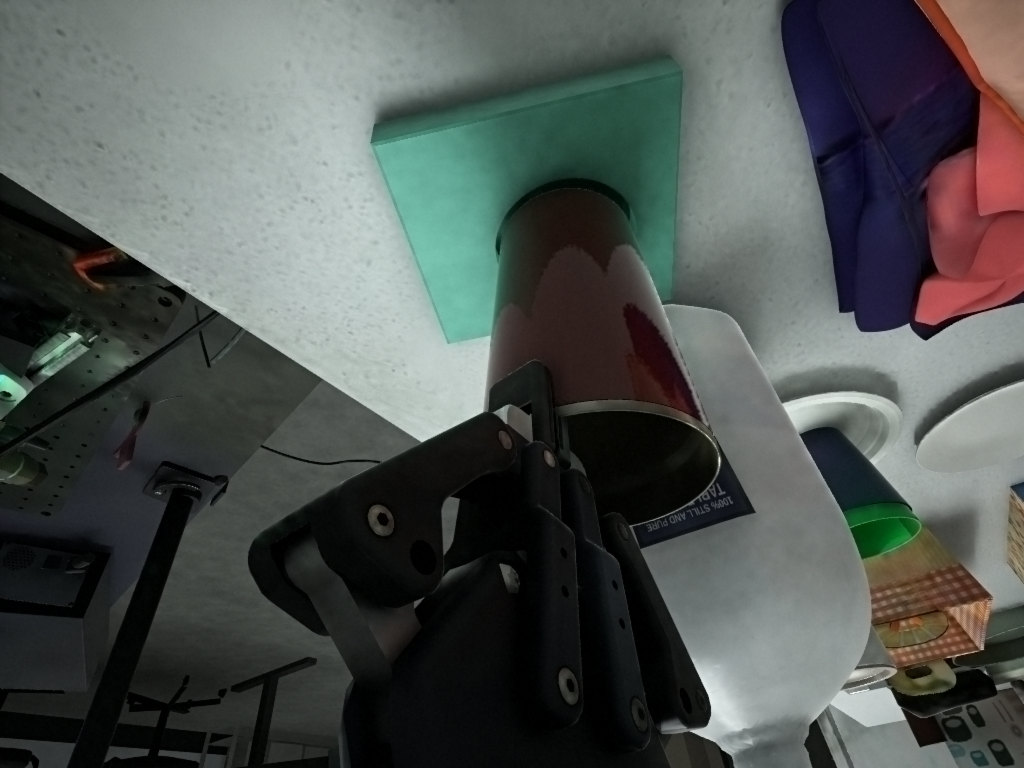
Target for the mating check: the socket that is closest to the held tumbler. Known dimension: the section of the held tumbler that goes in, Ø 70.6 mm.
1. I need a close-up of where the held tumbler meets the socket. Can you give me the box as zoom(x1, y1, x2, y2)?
zoom(370, 0, 880, 510)
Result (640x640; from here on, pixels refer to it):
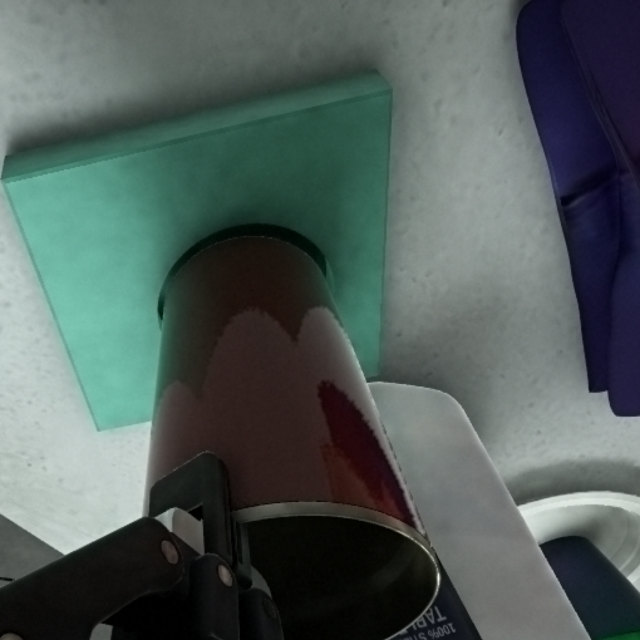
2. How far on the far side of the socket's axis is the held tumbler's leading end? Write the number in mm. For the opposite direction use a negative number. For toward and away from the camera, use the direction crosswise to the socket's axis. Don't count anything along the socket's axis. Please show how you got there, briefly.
Leading end at (245, 308), socket at (246, 308)
Gap along the axis ≈ 4.7 mm
Pushed straight in, it lands at (243, 302)
Its miss has a component of 6.6 px to the near side
Scale that way ≈ 1.97 px/mm
Offset = 6.6 / 1.97 = 3.4 mm
=> -3.4
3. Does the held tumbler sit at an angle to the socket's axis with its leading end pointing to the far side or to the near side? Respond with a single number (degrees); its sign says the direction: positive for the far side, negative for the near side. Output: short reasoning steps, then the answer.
If it were straight, the held tumbler would be seen about 35° from end-on
It's seen about 37° from end-on
Its rear end leans 37 - 35 = 2° to the far side, so its leading end points to the near side
=> -2
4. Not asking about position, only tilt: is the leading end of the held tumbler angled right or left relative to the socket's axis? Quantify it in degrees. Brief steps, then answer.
Leading end at (245, 308)
50 mm back along its center line: (256, 389)
If it were straight, that would be at (266, 384)
The difference has a component of 11.4 px left
At about 2.71 px/mm, that's 11.4 / 2.71 = 4.2 mm
Its rear end leans asin(4.2 / 50) = 5° that way, so its leading end points right
=> 5° right
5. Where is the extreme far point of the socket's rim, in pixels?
(264, 373)
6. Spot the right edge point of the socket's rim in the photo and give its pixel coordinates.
(333, 280)
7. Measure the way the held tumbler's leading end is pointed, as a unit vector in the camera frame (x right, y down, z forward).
[-0.02, -0.77, 0.63]
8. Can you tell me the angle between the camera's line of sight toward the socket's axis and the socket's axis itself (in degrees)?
35
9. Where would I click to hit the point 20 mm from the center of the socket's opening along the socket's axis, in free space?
(253, 335)
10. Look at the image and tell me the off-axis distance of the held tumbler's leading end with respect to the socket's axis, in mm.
3.4
